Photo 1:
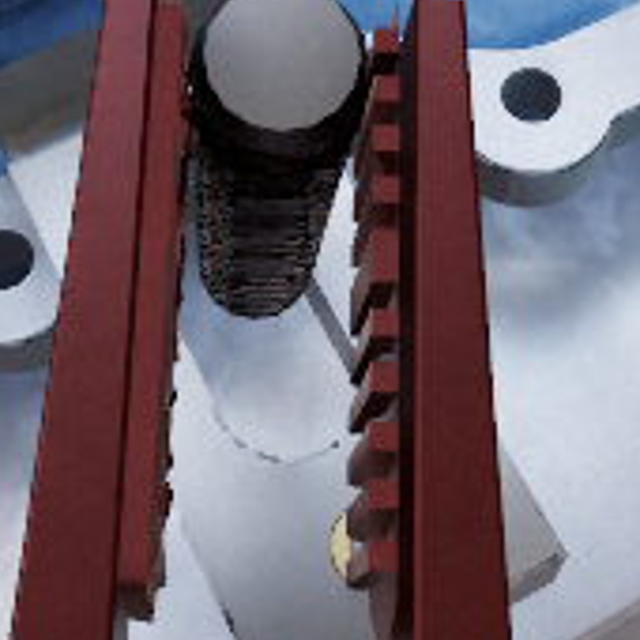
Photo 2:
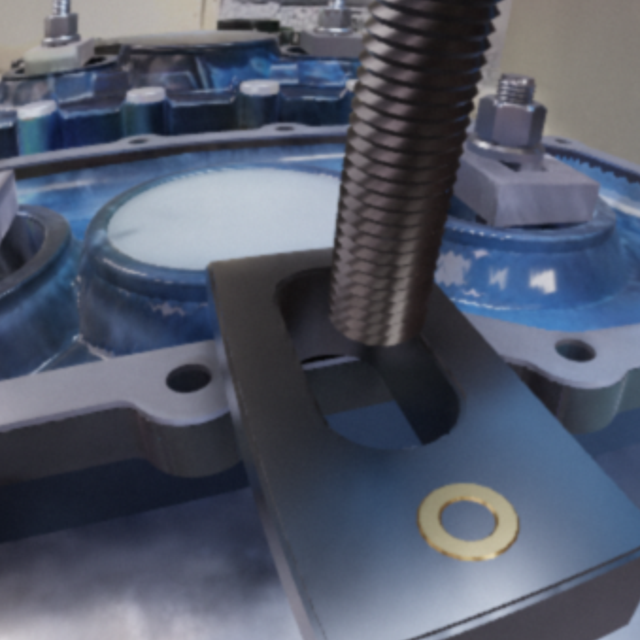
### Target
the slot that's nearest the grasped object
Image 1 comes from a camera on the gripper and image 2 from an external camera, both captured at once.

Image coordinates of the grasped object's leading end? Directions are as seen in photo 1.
(255, 261)
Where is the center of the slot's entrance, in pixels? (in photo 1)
(238, 286)
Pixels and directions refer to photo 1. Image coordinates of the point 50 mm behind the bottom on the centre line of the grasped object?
(268, 164)
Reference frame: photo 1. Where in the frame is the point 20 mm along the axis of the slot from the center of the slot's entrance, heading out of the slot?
(226, 229)
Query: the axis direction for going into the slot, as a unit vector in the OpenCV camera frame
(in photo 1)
[0.01, 0.48, 0.88]
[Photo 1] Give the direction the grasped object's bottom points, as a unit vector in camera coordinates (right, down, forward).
[-0.08, 0.33, 0.94]
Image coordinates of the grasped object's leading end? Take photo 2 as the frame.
(377, 311)
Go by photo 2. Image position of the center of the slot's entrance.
(357, 341)
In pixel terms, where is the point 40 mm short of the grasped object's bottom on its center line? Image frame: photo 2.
(424, 48)
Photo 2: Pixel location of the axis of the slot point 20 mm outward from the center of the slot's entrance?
(362, 216)
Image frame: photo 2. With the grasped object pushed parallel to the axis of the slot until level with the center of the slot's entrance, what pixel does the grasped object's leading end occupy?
(376, 337)
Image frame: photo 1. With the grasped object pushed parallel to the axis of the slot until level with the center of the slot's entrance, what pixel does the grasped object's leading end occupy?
(258, 273)
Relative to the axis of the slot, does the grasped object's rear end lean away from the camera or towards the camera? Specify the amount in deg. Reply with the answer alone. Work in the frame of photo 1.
towards, 10°
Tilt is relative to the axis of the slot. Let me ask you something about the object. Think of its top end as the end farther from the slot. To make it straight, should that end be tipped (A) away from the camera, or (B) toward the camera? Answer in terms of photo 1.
A
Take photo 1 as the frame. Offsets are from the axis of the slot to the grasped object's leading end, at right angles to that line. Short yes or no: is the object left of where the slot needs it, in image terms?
No
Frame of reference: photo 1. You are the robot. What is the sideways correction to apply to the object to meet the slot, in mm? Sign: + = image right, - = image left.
-3 mm
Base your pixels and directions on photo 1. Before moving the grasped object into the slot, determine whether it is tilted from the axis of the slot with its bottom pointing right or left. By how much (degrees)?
left, 3°
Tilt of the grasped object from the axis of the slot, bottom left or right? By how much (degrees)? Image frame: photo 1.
left, 3°
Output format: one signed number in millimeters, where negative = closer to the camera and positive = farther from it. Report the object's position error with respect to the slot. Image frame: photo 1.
1
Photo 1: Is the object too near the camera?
No
